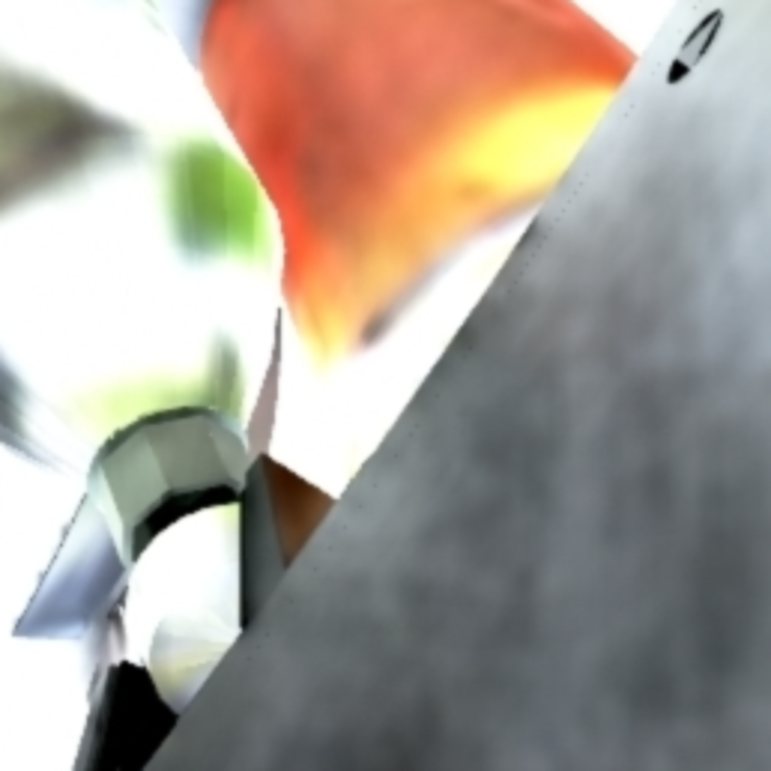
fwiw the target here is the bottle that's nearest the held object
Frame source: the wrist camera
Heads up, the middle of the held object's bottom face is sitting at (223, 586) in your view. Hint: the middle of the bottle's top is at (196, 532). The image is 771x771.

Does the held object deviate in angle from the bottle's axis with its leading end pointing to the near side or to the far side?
Far side
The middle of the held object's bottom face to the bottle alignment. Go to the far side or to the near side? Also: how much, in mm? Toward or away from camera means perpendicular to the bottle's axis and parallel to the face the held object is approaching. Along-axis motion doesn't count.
Far side, 0.2 mm
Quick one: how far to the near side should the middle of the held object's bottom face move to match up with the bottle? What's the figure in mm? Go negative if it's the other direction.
-0.2
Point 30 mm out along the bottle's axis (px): (268, 696)
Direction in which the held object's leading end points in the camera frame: [-0.29, -0.22, 0.93]
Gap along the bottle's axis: 10.8 mm
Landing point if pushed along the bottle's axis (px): (198, 530)
